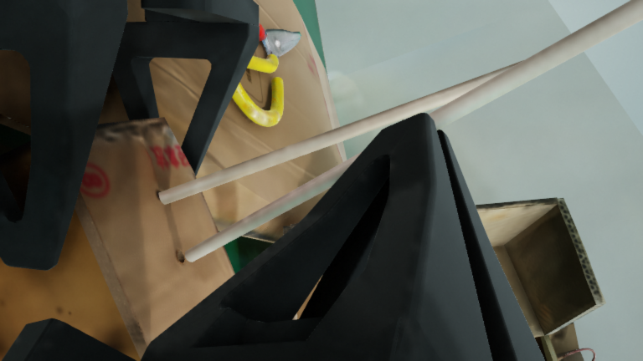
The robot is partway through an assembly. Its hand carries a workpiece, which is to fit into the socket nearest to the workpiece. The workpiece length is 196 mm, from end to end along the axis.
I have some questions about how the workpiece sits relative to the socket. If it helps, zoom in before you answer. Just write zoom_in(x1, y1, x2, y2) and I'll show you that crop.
zoom_in(140, 190, 270, 320)
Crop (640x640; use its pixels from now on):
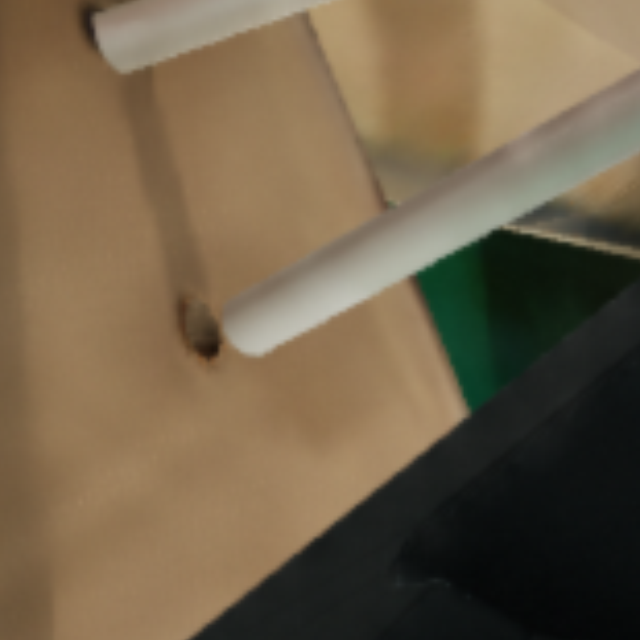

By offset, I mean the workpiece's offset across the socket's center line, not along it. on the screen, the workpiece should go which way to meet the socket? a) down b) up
b

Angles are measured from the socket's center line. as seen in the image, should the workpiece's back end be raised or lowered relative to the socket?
it should be lowered.

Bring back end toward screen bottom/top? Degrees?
Toward screen bottom, 7°

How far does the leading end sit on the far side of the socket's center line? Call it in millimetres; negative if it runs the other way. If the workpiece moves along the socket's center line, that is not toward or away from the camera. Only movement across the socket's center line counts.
-1.9

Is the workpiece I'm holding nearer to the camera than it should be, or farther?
It's nearer than it should be.

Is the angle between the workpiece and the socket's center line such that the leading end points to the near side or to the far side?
far side

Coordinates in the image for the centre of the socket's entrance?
(202, 329)

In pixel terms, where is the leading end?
(243, 327)

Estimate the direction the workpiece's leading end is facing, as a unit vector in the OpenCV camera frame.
[-0.72, 0.40, 0.56]

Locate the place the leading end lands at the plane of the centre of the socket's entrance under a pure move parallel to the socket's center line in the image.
(192, 344)

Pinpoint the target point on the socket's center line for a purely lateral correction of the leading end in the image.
(253, 312)

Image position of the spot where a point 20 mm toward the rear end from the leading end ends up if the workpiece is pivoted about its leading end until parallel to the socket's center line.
(486, 245)

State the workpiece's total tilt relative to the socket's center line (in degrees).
22
